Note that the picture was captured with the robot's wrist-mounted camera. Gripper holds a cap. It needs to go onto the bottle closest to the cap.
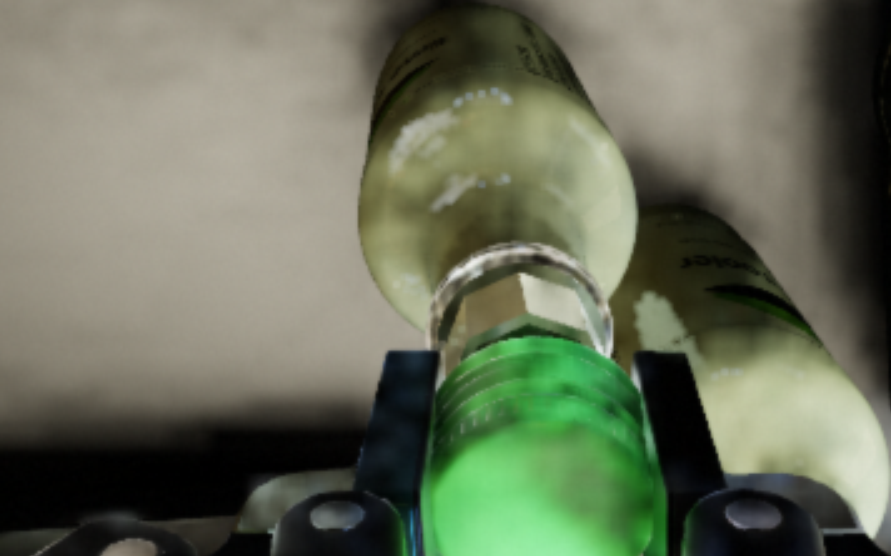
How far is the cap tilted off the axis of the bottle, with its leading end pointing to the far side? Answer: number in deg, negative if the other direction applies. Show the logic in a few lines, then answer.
If it were straight, the cap would be seen about 27° from end-on
It's seen about 36° from end-on
Its back end leans 36 - 27 = 9° to the far side, so its leading end points to the near side
Answer: -9
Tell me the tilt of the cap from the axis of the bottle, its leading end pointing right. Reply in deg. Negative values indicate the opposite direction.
+6
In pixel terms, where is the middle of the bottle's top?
(530, 390)
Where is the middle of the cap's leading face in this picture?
(537, 420)
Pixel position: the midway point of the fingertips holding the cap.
(536, 416)
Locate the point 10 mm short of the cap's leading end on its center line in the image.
(538, 475)
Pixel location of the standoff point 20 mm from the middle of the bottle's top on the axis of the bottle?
(546, 470)
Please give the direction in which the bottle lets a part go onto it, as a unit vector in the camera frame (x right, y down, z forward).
[-0.01, -0.26, 0.97]
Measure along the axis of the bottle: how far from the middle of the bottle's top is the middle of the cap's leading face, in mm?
7.1 mm
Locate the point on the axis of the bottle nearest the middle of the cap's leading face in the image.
(535, 416)
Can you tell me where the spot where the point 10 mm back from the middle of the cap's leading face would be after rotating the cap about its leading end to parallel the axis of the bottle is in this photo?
(545, 462)
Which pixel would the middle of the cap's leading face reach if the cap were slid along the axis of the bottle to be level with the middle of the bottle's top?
(532, 394)
